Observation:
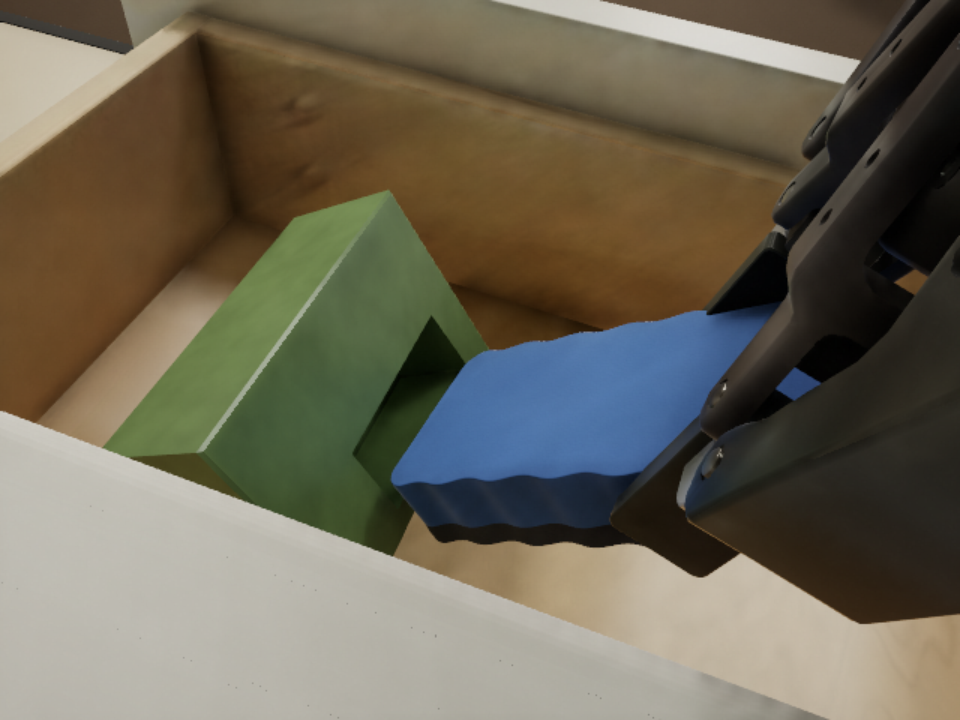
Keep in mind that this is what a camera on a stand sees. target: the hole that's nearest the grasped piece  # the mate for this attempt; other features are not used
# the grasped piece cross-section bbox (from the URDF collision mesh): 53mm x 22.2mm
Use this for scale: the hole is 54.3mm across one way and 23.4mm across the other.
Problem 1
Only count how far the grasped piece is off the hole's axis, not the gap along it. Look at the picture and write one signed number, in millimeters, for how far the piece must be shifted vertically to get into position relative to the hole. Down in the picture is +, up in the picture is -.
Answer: -10.7 mm

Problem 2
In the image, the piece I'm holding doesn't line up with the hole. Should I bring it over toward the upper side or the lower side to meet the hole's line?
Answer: upper

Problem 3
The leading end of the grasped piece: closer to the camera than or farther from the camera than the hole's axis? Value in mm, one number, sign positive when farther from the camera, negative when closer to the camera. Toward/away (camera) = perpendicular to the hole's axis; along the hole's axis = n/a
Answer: +0.7

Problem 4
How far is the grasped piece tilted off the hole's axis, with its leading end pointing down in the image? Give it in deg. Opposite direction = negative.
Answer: +1.4

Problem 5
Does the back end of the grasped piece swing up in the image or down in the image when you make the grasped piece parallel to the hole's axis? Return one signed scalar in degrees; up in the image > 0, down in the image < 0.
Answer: -1.4

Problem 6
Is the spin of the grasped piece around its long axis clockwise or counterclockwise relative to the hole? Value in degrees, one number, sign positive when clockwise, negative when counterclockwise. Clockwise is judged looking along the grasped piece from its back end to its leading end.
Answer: +4.3

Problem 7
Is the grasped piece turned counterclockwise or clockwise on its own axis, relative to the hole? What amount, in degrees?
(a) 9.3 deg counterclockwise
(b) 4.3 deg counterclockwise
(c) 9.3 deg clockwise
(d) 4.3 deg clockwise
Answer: d

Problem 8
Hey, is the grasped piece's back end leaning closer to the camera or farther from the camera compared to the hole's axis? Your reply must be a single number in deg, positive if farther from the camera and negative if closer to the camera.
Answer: -7.6

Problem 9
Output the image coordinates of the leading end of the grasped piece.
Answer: x=450, y=442

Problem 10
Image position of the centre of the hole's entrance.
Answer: x=416, y=406

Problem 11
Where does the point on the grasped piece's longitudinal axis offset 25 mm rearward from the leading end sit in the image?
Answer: x=520, y=436

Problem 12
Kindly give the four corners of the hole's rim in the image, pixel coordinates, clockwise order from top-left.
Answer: x=432, y=313, x=468, y=368, x=398, y=510, x=351, y=454

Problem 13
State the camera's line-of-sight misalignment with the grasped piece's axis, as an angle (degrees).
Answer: 45.8

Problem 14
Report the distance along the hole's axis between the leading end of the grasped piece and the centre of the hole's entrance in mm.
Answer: 10.7 mm

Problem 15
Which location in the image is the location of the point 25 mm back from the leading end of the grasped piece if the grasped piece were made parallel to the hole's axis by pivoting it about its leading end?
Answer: x=528, y=438

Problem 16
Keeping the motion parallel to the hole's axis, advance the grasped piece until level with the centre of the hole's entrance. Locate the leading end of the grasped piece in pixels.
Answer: x=420, y=444
